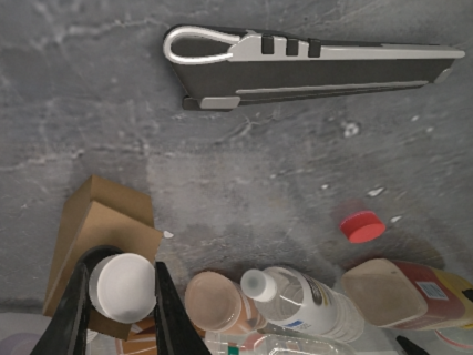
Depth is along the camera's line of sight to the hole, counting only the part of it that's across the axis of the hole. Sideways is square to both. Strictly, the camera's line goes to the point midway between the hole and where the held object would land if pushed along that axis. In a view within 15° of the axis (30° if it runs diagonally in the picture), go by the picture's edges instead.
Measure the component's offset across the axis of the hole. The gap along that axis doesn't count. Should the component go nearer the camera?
Yes
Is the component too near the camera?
No
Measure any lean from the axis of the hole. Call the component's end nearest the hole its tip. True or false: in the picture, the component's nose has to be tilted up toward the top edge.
True
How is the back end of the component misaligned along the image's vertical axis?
Tilted up
